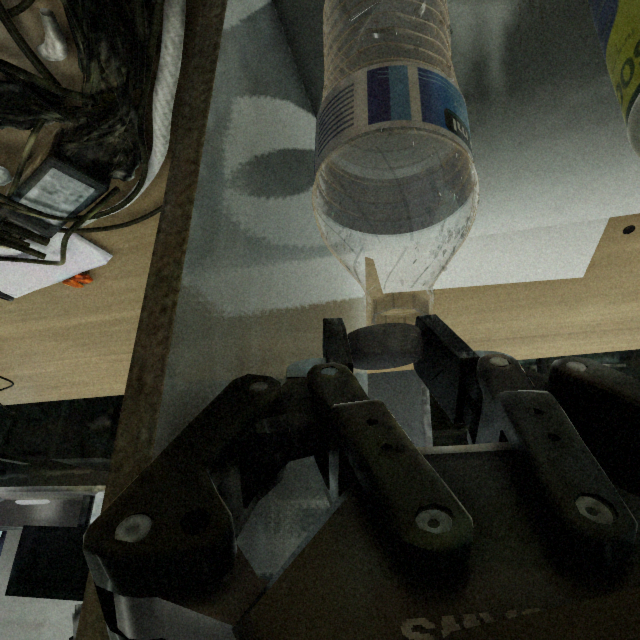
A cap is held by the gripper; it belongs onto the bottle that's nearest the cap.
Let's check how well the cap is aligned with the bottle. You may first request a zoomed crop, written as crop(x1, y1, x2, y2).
crop(290, 240, 480, 430)
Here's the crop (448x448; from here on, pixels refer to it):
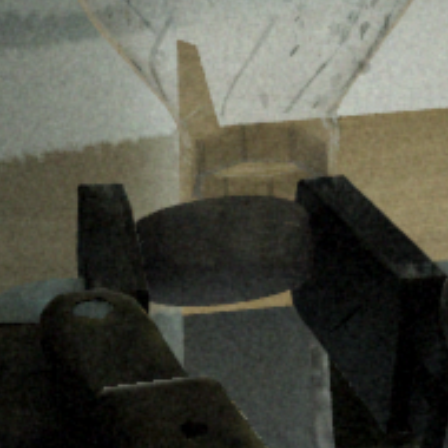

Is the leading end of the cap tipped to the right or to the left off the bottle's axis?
left

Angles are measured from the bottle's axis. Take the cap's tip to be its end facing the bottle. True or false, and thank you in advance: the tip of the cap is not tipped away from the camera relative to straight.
True

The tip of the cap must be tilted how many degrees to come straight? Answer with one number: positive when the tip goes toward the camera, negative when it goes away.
-7°

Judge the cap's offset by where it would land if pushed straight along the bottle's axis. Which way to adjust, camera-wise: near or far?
Far.

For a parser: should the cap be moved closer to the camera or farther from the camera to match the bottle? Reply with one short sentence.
It should be moved farther from the camera.

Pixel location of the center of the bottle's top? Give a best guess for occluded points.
(258, 187)

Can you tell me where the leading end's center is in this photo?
(216, 224)

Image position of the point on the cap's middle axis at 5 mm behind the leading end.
(220, 257)

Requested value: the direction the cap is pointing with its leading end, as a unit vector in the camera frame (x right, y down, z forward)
[-0.08, -0.94, 0.33]

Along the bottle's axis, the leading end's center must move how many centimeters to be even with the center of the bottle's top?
0.82 cm

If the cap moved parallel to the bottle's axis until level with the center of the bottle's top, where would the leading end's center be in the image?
(214, 174)
